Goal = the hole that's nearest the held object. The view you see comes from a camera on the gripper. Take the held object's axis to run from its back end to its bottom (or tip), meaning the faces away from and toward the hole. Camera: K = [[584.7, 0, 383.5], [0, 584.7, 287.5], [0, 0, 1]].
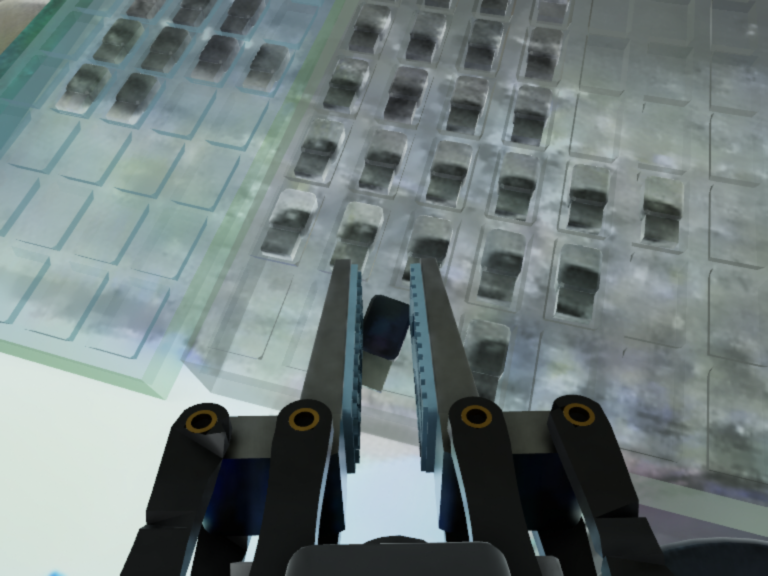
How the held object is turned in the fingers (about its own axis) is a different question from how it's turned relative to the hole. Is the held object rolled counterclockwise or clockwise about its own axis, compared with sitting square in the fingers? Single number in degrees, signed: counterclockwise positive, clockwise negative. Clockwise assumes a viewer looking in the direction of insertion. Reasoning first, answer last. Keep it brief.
Across its bottom, its midline runs from (358, 337) to (400, 352)
Square in the fingers, that would run from (357, 345) to (401, 344)
So it's rolled about 21° clockwise
Final answer: -21
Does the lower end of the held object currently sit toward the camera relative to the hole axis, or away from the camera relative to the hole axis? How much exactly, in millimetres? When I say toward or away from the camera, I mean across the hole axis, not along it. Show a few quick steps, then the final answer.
Bottom at (379, 344), hole at (401, 344)
Gap along the axis ≈ 8.1 mm
Pushed straight in, it lands at (380, 354)
Its miss has a component of 8.9 px toward the camera
Scale that way ≈ 2.74 px/mm
Offset = 8.9 / 2.74 = 3.2 mm
Final answer: toward, 3.2 mm
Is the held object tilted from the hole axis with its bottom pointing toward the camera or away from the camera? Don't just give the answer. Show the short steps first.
Bottom at (379, 344)
10 mm back along its center line: (378, 338)
If it were straight, that would be at (378, 332)
The difference has a component of 6.4 px toward the camera
At about 2.96 px/mm, that's 6.4 / 2.96 = 2.2 mm
Its back end leans asin(2.2 / 10) = 13° that way, so its bottom points away from the camera
Final answer: away
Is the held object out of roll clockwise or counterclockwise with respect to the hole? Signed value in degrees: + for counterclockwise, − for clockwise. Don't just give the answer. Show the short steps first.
Across its bottom, its midline runs from (358, 337) to (400, 352)
Matched to the hole, that would run from (358, 339) to (401, 350)
So it's rolled about 6° clockwise
Final answer: -6
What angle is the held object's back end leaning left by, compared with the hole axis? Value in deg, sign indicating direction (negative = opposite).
-1
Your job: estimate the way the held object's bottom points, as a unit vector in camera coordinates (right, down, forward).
[0.01, 0.28, 0.96]
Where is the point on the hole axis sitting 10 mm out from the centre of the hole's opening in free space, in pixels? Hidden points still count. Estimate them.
(400, 331)
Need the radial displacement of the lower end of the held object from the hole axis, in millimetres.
7.9 mm
